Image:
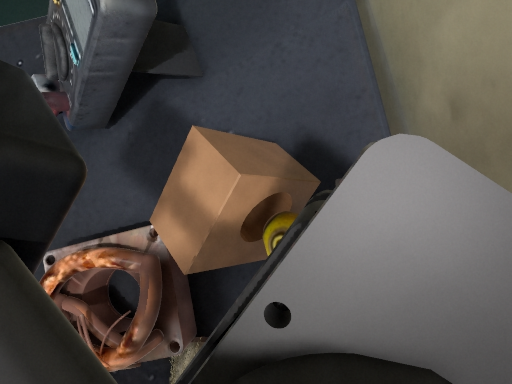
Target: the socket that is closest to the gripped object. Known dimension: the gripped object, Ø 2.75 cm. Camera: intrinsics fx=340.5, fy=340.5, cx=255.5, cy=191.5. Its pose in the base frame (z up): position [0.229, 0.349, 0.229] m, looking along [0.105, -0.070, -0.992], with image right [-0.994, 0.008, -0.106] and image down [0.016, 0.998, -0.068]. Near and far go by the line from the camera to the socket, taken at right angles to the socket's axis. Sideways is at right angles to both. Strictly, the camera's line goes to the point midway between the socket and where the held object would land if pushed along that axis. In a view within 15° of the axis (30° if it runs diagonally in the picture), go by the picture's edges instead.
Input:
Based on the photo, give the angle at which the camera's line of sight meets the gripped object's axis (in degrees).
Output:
70
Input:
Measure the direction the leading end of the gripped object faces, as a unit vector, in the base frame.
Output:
[0.70, -0.64, -0.32]
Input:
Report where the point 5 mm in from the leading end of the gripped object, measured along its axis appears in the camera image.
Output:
(279, 228)
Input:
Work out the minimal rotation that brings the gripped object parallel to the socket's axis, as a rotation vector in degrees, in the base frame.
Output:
[4, 6, -3]
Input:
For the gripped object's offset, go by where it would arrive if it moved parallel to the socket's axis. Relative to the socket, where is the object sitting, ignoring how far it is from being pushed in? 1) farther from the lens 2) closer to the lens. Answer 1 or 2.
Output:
1
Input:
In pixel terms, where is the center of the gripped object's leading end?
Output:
(272, 221)
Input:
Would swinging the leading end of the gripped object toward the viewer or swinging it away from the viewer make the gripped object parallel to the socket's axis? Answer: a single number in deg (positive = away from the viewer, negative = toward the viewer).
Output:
7
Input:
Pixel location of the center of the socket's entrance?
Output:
(267, 218)
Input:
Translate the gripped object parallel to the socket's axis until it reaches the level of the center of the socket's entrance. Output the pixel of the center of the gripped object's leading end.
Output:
(269, 218)
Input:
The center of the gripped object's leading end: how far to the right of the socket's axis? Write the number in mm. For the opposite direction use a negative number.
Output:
0.6
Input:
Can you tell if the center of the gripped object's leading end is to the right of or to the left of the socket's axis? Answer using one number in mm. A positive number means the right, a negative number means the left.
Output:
0.6
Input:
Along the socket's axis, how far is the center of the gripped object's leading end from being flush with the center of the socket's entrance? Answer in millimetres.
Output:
2.4 mm
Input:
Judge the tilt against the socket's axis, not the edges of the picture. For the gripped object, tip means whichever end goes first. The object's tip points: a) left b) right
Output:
a
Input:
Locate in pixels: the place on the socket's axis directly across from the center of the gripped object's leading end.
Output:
(270, 221)
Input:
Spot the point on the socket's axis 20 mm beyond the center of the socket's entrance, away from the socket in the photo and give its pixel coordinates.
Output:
(294, 246)
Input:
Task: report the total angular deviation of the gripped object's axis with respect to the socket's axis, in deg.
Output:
8
